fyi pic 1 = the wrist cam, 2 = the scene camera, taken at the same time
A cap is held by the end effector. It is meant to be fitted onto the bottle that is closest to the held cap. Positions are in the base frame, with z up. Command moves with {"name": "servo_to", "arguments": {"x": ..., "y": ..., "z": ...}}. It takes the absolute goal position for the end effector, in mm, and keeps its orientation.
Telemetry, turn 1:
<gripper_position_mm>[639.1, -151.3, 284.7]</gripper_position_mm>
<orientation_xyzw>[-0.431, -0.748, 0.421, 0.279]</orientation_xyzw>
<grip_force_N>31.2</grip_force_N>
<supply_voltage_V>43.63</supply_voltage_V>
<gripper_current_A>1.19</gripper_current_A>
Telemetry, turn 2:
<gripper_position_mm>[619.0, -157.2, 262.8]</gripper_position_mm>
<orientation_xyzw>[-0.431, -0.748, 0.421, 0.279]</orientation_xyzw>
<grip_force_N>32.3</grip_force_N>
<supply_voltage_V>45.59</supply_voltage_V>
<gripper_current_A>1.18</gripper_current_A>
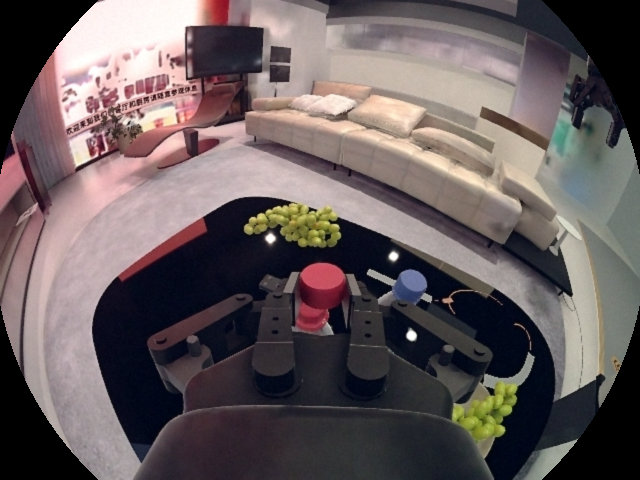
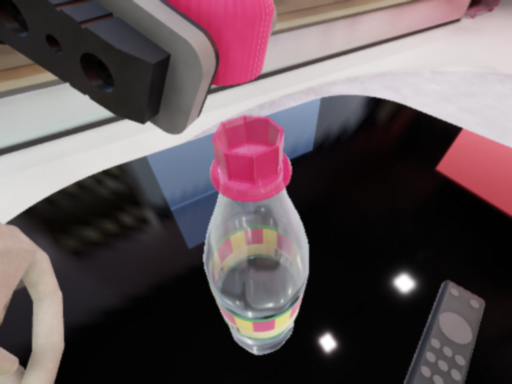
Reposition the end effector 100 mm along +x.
{"name": "servo_to", "arguments": {"x": 719.0, "y": -157.2, "z": 262.8}}
